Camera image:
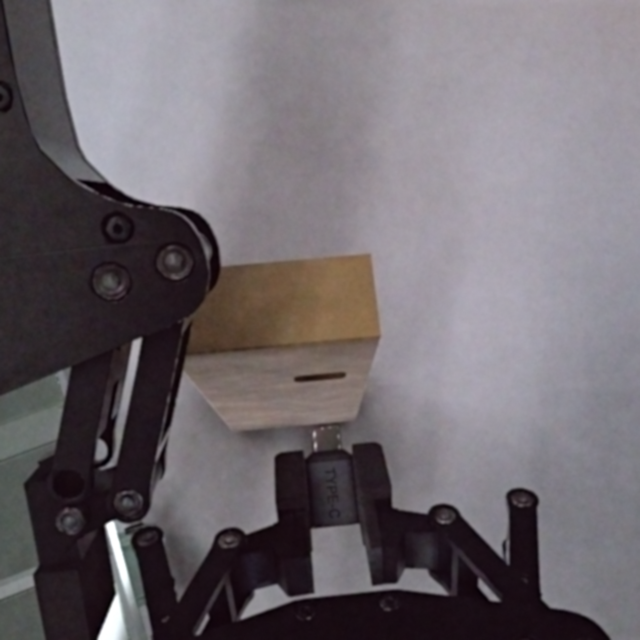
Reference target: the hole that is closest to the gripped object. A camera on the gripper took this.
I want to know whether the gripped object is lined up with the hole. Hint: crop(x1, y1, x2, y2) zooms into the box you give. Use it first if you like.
crop(170, 340, 420, 590)
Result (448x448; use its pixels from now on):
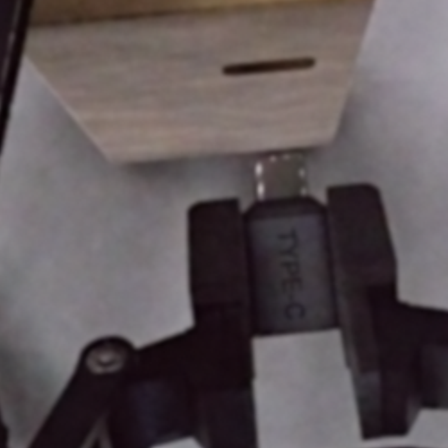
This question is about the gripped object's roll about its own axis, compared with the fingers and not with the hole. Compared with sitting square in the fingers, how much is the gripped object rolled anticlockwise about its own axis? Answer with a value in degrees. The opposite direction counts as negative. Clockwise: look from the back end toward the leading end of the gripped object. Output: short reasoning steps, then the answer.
Across its leading end, its midline runs from [251, 159] to [304, 154]
Square in the fingers, that would run from [251, 159] to [304, 154]
So it's rolled about 0°
Answer: 0
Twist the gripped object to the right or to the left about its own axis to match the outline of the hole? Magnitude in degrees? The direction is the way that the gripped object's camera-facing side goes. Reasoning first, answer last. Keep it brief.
Across its leading end, its midline runs from [251, 159] to [304, 154]
Matched to the hole, that would run from [251, 159] to [304, 154]
So it's rolled about 0°
Answer: 0°
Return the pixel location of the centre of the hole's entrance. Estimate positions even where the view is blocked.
[268, 67]
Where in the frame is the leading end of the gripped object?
[278, 157]
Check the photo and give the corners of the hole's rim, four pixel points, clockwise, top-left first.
[220, 64], [316, 56], [314, 68], [222, 77]
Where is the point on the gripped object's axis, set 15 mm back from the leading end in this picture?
[288, 256]
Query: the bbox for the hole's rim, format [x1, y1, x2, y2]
[220, 56, 316, 77]
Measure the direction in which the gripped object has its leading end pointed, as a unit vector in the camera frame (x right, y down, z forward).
[-0.10, -0.93, 0.35]
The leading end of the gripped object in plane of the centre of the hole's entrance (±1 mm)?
No
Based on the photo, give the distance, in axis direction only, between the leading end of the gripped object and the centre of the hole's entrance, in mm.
13.6
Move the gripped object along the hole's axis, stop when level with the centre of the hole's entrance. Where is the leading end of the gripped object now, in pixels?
[269, 70]
